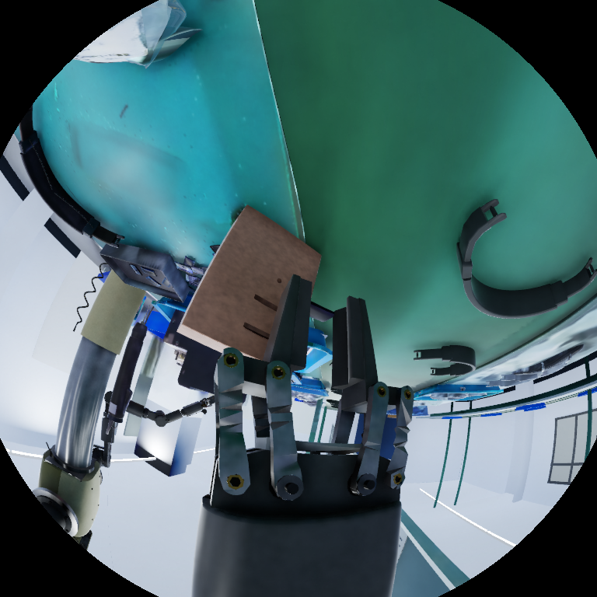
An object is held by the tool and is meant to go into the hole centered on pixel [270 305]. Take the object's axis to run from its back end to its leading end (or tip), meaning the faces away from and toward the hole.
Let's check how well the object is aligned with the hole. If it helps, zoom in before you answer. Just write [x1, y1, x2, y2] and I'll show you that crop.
[250, 250, 350, 350]
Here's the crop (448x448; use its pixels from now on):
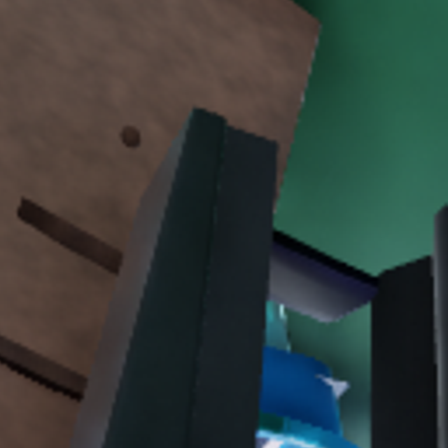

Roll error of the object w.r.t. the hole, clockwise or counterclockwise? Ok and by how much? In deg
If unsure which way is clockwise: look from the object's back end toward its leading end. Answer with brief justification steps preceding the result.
Across its leading end, its midline runs from (181, 255) to (327, 321)
Matched to the hole, that would run from (182, 254) to (327, 322)
So it's rolled about 1° counterclockwise
So: counterclockwise, 1 deg

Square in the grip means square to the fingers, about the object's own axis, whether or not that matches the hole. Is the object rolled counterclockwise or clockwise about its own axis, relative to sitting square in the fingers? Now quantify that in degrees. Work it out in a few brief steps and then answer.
Across its leading end, its midline runs from (181, 255) to (327, 321)
Square in the fingers, that would run from (181, 259) to (328, 317)
So it's rolled about 3° clockwise
So: clockwise, 3 deg

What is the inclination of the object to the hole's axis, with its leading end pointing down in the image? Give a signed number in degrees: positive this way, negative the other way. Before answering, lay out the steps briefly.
Leading end at (257, 289)
10 mm back along its center line: (292, 267)
If it were straight, that would be at (298, 275)
The difference has a component of 9.5 px up in the image
At about 6.64 px/mm, that's 9.5 / 6.64 = 1.4 mm
Its back end leans asin(1.4 / 10) = 8° that way, so its leading end points down in the image
So: 8

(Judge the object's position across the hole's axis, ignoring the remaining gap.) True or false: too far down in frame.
True

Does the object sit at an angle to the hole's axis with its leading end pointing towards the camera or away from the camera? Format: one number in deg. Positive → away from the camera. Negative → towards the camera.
2

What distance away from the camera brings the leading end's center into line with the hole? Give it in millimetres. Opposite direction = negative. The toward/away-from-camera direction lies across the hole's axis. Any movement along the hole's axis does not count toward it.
-12.9
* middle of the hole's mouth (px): (92, 248)
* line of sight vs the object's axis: 38 deg
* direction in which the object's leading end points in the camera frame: [-0.49, 0.38, 0.78]
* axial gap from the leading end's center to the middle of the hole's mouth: 19.7 mm
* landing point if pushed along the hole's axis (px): (187, 313)
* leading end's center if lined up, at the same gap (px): (156, 216)
